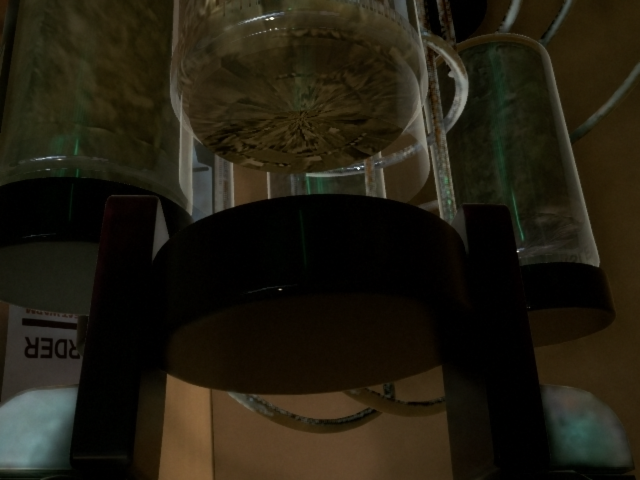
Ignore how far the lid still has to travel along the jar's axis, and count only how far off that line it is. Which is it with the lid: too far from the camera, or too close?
Too close to the camera, 2 mm.
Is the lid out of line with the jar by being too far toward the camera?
Yes
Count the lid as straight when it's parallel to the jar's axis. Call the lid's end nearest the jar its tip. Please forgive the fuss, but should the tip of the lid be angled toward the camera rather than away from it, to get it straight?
Yes
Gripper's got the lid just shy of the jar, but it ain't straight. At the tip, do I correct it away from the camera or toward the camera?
Toward
